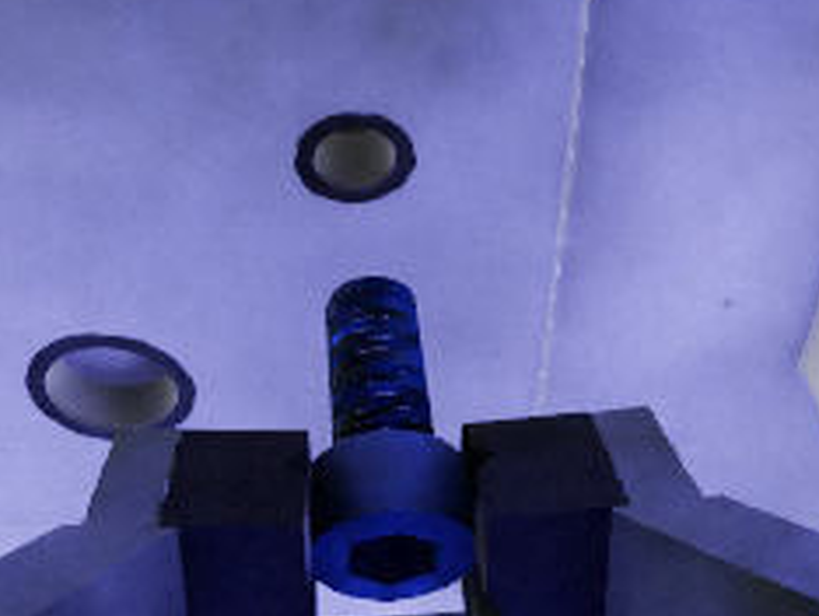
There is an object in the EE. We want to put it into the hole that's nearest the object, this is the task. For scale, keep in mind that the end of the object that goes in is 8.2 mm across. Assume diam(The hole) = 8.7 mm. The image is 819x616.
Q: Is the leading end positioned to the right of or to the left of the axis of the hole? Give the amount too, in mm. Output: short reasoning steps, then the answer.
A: Leading end at (370, 304), hole at (354, 159)
Gap along the axis ≈ 23.0 mm
Pushed straight in, it lands at (354, 146)
Its miss has a component of 1.3 px to the right
Scale that way ≈ 9.42 px/mm
Offset = 1.3 / 9.42 = 0.1 mm
So: right, 0.1 mm

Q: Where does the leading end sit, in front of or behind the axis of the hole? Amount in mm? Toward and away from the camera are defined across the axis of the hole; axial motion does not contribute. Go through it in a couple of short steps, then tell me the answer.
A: Leading end at (370, 304), hole at (354, 159)
Gap along the axis ≈ 23.0 mm
Pushed straight in, it lands at (354, 146)
Its miss has a component of 12.8 px toward the viewer
Scale that way ≈ 7.22 px/mm
Offset = 12.8 / 7.22 = 1.8 mm
So: in front, 1.8 mm

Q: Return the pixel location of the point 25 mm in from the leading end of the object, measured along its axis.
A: (388, 527)

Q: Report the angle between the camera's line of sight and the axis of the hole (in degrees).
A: 40 degrees

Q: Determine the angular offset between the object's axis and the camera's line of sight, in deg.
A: 44 degrees
